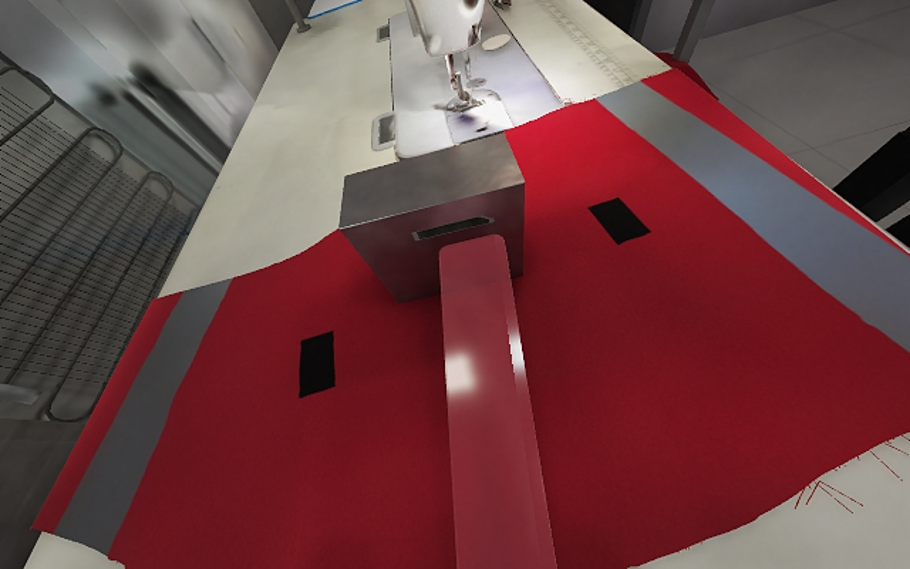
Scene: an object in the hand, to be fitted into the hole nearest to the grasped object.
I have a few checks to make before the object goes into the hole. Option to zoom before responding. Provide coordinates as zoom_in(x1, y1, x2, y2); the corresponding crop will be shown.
zoom_in(290, 150, 680, 540)
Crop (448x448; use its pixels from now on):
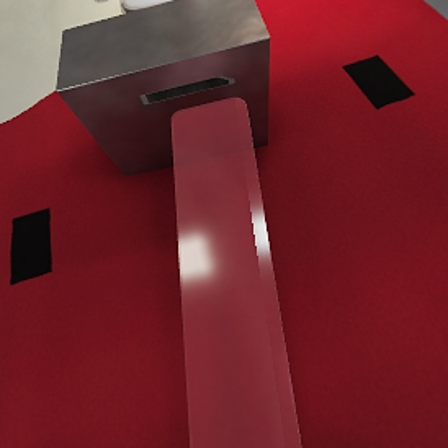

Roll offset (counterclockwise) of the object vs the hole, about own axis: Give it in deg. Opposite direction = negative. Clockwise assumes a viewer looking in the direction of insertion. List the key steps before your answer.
Across its leading end, its midline runs from (174, 112) to (241, 96)
Matched to the hole, that would run from (172, 110) to (242, 99)
So it's rolled about 9° counterclockwise
So: 9

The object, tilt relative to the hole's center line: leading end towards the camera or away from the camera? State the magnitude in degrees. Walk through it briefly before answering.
If it were straight, the object would be seen about 50° from end-on
It's seen about 60° from end-on
Its rear end leans 60 - 50 = 10° away from the camera, so its leading end points towards the camera
So: Towards, 10°

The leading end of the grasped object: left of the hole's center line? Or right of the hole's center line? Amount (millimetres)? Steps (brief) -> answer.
Leading end at (207, 105), hole at (187, 89)
Gap along the axis ≈ 7.2 mm
Pushed straight in, it lands at (204, 93)
Its miss has a component of 15.9 px right
Scale that way ≈ 2.19 px/mm
Offset = 15.9 / 2.19 = 7.3 mm
So: Right, 7.3 mm

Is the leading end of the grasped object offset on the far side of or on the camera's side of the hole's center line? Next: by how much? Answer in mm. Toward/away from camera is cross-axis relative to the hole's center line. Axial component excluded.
Far side, 5.1 mm

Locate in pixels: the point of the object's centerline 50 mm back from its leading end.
(218, 215)

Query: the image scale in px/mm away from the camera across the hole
1.6

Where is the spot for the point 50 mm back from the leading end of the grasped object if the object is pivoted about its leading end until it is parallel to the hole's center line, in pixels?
(229, 206)

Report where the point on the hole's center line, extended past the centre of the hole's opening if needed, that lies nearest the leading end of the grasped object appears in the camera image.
(189, 101)

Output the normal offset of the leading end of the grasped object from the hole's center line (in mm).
8.9 mm
